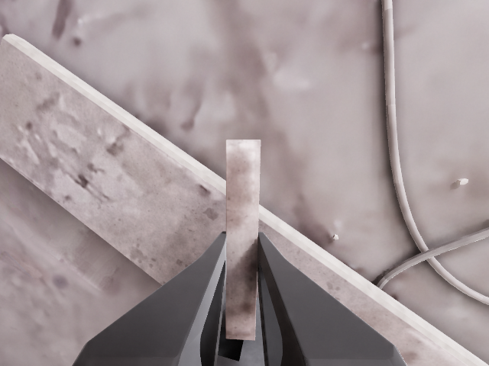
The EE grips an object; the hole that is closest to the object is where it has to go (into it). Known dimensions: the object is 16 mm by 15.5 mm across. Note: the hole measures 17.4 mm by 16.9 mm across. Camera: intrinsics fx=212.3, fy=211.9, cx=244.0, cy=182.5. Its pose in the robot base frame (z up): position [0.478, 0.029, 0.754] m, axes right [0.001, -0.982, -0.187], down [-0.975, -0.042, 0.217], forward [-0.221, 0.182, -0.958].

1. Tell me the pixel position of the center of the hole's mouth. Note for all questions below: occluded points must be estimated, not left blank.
(227, 342)
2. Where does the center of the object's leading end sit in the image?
(241, 328)
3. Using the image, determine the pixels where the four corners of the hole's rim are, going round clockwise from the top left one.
(217, 325), (245, 332), (239, 361), (207, 352)
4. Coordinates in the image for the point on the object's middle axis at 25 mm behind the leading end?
(241, 289)
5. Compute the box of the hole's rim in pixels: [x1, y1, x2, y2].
[207, 325, 245, 361]
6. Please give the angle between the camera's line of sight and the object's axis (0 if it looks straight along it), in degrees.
46
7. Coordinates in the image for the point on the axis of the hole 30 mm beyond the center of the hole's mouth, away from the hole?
(232, 298)
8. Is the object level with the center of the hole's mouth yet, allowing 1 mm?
no
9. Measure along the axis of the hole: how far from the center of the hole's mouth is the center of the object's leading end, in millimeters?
8 mm
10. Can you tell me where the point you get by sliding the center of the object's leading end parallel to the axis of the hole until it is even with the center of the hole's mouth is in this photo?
(239, 339)
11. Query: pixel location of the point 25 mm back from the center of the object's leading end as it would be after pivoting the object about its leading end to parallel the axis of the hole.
(245, 291)
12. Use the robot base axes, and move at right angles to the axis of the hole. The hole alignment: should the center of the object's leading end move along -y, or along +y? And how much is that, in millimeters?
6 mm +y
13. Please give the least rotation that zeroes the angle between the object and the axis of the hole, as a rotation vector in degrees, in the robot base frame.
[0, -3, -6]
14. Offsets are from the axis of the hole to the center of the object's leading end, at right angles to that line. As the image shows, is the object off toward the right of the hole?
Yes
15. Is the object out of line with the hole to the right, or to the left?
right
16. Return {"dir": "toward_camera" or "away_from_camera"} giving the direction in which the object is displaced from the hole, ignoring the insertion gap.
{"dir": "away_from_camera"}
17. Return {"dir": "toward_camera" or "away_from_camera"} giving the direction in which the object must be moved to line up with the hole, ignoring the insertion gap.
{"dir": "toward_camera"}
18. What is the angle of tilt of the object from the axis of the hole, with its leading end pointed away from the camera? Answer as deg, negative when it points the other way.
-4
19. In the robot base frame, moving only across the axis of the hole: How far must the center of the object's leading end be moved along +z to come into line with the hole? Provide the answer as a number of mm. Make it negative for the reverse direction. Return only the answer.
4
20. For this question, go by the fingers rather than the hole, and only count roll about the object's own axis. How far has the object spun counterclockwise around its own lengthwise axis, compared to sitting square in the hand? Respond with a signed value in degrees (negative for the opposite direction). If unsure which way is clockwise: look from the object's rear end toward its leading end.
-2
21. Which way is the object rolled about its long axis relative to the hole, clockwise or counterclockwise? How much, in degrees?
9 deg counterclockwise
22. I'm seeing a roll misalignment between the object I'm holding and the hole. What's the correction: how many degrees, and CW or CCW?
9° CW
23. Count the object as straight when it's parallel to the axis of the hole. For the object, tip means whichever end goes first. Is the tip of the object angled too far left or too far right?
Too far right
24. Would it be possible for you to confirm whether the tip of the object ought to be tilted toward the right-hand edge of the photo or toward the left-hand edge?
It ought to be tilted toward the left-hand edge.
